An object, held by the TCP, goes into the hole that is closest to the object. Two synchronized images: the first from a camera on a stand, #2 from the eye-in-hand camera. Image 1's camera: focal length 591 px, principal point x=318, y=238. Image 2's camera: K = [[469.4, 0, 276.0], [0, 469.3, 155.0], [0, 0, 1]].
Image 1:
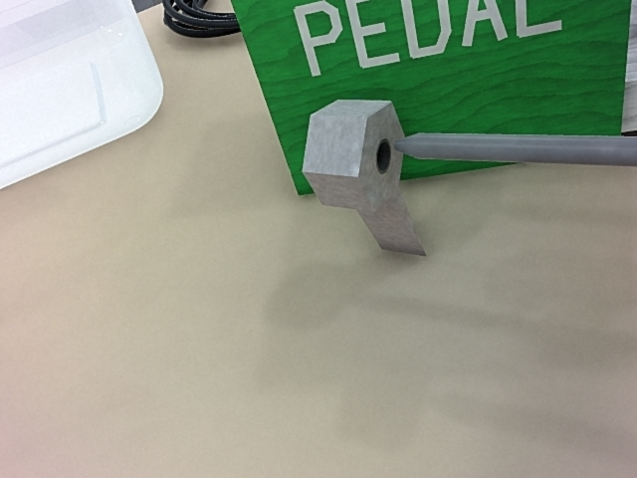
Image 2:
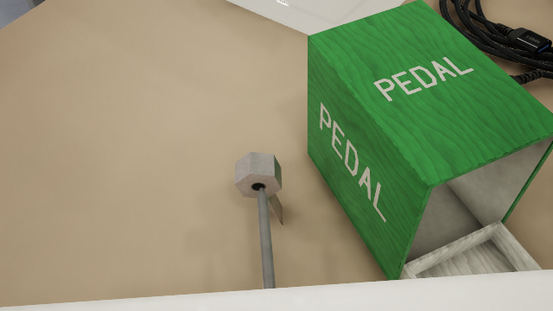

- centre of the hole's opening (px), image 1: x=383, y=156
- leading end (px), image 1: x=394, y=145
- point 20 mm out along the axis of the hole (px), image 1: x=463, y=162
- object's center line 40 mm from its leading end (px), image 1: x=574, y=150
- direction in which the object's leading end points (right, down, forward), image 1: [-0.87, -0.10, 0.47]
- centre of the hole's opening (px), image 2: x=258, y=186
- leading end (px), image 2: x=261, y=188
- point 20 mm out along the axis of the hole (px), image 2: x=258, y=217
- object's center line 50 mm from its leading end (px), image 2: x=268, y=272
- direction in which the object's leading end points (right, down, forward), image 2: [-0.09, -0.78, 0.62]
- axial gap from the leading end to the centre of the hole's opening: 0.0026 m
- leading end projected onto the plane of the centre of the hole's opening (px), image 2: x=261, y=184
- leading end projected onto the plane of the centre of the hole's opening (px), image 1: x=385, y=144
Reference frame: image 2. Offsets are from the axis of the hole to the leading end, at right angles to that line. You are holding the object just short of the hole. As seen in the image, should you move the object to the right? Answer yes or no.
No
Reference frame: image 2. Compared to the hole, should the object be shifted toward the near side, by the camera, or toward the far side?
Toward the far side, 2.3 mm.
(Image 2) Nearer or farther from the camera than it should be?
nearer
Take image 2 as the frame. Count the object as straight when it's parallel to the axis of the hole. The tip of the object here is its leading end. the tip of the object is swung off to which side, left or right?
left
